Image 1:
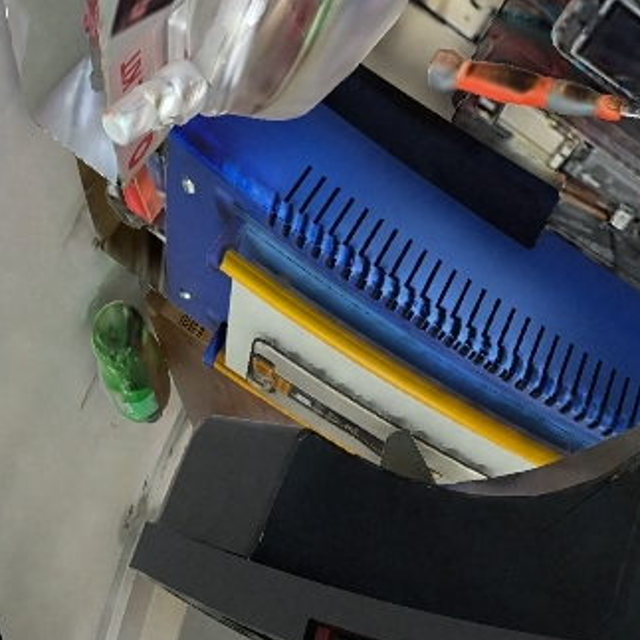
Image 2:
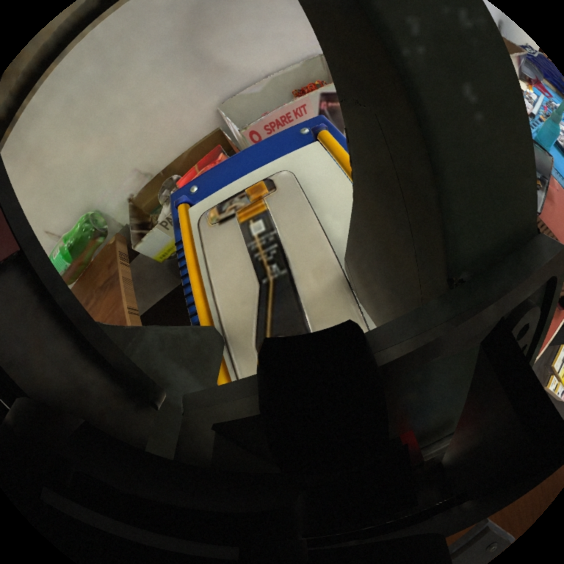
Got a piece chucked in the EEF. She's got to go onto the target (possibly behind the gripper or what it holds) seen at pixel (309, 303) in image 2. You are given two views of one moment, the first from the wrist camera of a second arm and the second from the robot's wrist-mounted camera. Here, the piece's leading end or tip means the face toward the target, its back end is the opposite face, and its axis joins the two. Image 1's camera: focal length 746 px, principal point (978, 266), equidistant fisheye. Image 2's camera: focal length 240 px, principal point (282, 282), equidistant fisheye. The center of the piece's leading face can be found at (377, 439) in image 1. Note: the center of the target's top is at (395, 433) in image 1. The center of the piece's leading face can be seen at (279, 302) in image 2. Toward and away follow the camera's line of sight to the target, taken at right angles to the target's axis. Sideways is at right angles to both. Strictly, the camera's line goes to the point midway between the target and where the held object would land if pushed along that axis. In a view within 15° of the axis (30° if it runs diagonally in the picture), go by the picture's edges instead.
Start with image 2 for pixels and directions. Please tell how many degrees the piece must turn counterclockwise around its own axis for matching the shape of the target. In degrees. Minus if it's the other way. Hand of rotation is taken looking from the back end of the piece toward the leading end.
1
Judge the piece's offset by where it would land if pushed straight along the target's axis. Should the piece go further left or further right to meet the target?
right
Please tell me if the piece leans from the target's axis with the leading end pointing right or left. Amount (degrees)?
1 degree right
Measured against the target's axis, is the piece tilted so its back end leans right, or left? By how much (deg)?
1 degree left
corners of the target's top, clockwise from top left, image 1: (228, 271), (612, 499), (526, 536), (219, 362)
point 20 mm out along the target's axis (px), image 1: (382, 467)
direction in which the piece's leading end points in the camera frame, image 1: [-0.02, -0.74, 0.67]
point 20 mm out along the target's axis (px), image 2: (301, 295)
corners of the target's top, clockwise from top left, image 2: (185, 206), (321, 136), (478, 433), (279, 506)
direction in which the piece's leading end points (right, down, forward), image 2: [0.29, 0.26, 0.92]
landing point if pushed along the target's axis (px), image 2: (281, 304)
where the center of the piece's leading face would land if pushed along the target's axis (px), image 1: (379, 434)
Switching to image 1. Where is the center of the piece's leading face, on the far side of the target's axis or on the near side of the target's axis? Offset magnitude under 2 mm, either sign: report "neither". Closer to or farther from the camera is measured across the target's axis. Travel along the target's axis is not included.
far side
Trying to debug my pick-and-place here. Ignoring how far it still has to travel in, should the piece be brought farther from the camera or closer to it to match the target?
Closer
